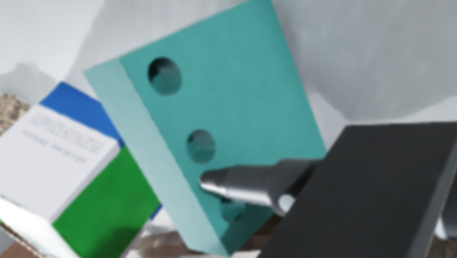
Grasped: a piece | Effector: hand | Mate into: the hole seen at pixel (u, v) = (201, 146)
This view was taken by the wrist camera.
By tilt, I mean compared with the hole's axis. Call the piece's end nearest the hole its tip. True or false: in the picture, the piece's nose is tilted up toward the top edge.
True

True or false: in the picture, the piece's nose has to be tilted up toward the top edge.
False

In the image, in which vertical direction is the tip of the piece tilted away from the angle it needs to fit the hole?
Up

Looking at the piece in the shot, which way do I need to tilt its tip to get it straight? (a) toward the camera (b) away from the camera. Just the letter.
b

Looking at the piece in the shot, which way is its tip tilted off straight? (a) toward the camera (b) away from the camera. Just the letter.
a

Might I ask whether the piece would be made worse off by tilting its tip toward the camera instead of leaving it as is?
Yes

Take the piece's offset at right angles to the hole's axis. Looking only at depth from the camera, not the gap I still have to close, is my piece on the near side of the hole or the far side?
It's on the near side.

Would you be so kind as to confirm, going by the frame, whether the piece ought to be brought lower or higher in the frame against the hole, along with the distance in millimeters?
Higher, 10.9 mm
